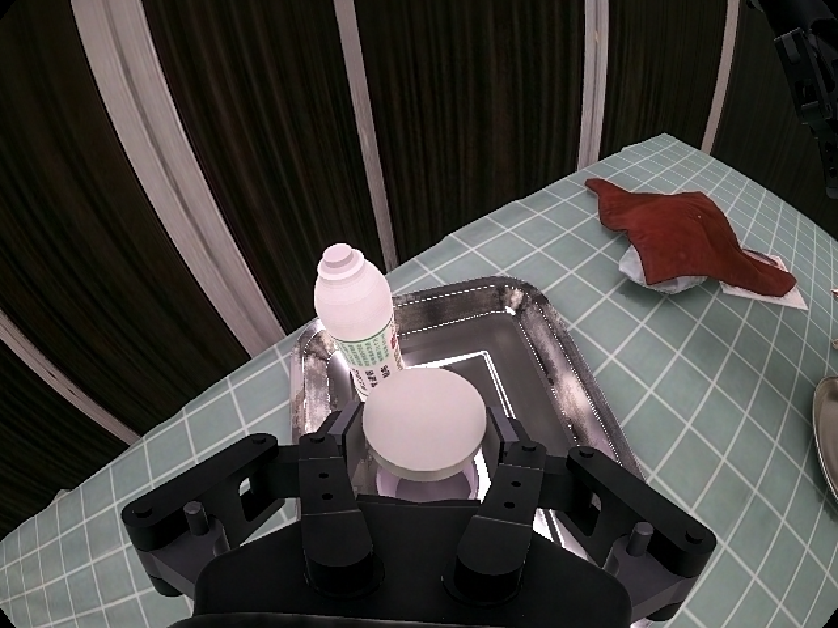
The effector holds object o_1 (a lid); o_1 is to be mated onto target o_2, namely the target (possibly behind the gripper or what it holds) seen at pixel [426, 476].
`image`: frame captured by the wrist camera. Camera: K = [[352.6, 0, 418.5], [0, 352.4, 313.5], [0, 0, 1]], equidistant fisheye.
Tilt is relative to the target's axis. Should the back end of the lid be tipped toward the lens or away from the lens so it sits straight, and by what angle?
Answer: Toward the lens, 6°
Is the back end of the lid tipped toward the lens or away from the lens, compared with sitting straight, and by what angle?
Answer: Away from the lens, 6°
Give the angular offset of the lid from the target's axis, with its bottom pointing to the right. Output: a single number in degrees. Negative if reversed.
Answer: -8
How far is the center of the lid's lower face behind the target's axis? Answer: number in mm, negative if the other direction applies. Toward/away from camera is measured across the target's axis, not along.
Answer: 19.9
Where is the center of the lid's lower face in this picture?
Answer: (424, 427)
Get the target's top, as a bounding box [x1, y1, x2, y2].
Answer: [376, 430, 478, 525]
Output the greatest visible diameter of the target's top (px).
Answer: 102 px
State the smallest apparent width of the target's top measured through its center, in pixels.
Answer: 95 px
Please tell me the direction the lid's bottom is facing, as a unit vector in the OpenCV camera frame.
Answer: [0.00, 0.75, 0.66]
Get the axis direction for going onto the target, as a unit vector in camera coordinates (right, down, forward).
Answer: [0.10, 0.65, 0.75]
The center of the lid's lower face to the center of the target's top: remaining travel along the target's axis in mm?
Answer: 9.4 mm
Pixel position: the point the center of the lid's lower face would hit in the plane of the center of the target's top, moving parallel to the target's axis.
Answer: (426, 434)
